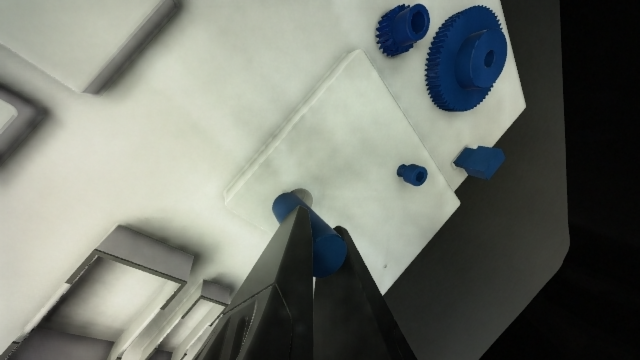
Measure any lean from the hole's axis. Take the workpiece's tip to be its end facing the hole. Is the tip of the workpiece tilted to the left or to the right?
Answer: The tip is tilted to the left.

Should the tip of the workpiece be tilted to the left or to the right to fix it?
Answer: The tip should be tilted to the right.

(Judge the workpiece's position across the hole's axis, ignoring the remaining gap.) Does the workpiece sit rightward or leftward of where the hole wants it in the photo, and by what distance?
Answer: Leftward, 7.6 mm

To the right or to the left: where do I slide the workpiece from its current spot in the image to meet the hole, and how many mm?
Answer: To the right, 7.6 mm

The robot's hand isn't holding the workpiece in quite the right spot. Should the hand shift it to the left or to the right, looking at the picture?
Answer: It should shift it to the right.

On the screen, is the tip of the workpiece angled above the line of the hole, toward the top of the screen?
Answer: No
